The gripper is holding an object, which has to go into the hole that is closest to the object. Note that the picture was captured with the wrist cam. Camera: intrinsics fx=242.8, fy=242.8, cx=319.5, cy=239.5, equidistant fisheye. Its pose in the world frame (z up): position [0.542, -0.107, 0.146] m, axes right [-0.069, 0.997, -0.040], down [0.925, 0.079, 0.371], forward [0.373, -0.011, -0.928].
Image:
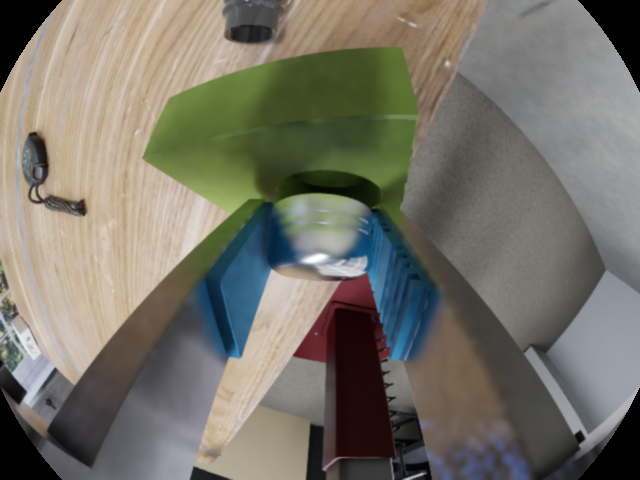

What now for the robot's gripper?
Swing the object's rear end 3° to the far side, pivoting on its leading end. Move the object 2.0 mm right and 3.4 mm to the far side. Then guide it straight in.

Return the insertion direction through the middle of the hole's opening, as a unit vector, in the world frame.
[-0.82, -0.01, -0.57]

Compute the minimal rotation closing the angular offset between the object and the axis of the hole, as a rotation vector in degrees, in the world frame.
[1, 3, -1]

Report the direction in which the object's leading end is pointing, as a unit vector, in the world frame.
[-0.79, -0.03, -0.61]

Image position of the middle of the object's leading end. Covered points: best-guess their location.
(322,216)

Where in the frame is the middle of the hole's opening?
(329,196)

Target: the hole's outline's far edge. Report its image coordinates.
(327,213)

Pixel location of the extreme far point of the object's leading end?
(321,231)

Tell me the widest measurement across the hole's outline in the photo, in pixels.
106

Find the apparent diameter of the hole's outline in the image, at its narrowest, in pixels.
43

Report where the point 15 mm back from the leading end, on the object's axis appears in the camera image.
(319,260)

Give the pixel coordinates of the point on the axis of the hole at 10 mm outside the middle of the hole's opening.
(327,222)

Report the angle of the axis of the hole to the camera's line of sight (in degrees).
67

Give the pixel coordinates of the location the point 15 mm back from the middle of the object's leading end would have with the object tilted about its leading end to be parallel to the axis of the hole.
(319,260)

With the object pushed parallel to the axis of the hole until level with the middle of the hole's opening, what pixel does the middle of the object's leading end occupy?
(323,192)
